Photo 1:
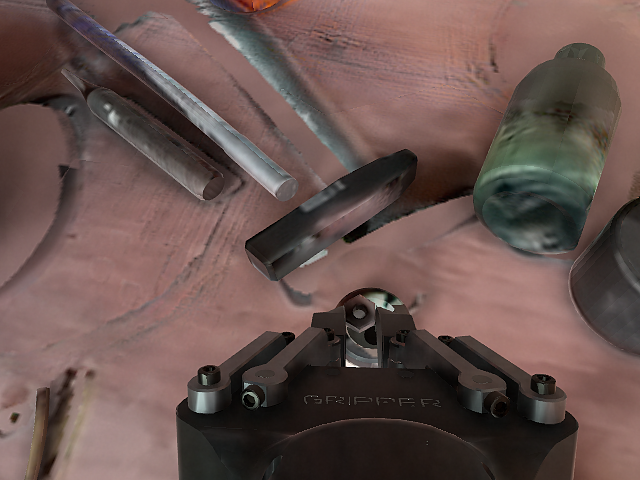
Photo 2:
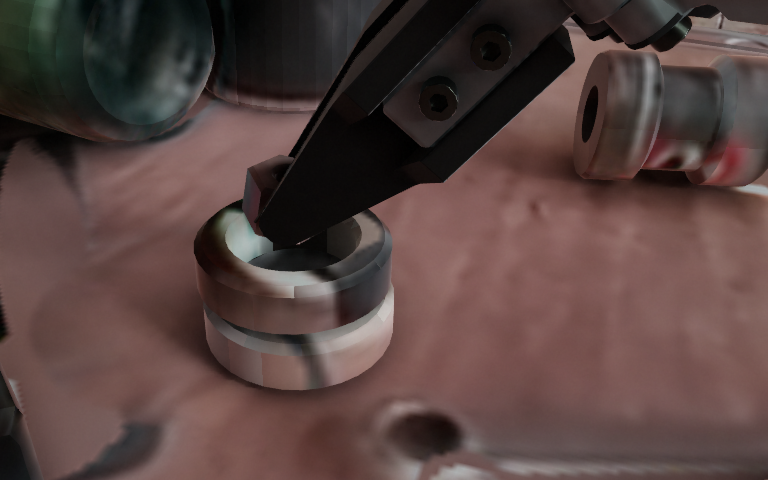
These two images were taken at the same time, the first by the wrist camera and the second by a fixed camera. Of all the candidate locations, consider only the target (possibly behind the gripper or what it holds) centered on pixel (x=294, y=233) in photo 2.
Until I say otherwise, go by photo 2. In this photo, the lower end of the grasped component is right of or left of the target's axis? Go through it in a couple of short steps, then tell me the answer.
Lower end at (284, 222), target at (294, 233)
Gap along the axis ≈ 6.4 mm
Pushed straight in, it lands at (285, 251)
Its miss has a component of 9.2 px left
Scale that way ≈ 5.34 px/mm
Offset = 9.2 / 5.34 = 1.7 mm
=> left
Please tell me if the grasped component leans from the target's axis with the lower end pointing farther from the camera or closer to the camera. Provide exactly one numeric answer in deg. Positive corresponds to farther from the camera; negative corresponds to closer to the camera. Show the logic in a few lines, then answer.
Lower end at (284, 222)
10 mm back along its center line: (292, 174)
If it were straight, that would be at (282, 173)
The difference has a component of 1.1 px closer to the camera
At about 2.69 px/mm, that's 1.1 / 2.69 = 0.4 mm
Its upper end leans asin(0.4 / 10) = 2° that way, so its lower end points farther from the camera
=> 2
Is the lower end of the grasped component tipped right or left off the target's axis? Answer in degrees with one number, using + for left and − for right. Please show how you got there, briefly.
Lower end at (284, 222)
10 mm back along its center line: (292, 174)
If it were straight, that would be at (282, 173)
The difference has a component of 9.8 px right
At about 5.75 px/mm, that's 9.8 / 5.75 = 1.7 mm
Its upper end leans asin(1.7 / 10) = 10° that way, so its lower end points left
=> 10
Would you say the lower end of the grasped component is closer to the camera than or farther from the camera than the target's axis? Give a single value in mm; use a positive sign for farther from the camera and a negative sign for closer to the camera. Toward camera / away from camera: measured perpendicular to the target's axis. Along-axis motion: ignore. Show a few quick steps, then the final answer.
Photo 2: lower end at (284, 222), target at (294, 233)
Photo 1: lower end at (359, 316), target at (372, 322)
Let g be the gap along the axis, d the offset away from photo 2's camera, and s the offset to the right in photo 2
s ≈ -1.7 mm
In photo 2 it looks 2.2 mm out along the axis: 0.85 g + 0.53 d = 2.2
In photo 1 it looks -6.3 mm across the axis (right is positive): 0.94 d + 0.35 s = -6.3
Solving: g = 6.4 mm, d = -6.1 mm
=> -6.1
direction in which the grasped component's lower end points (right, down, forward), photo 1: [0.04, 0.36, 0.93]
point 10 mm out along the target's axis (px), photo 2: (292, 188)
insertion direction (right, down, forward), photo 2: [-0.03, 0.84, 0.53]
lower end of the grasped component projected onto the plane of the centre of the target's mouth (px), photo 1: (358, 321)
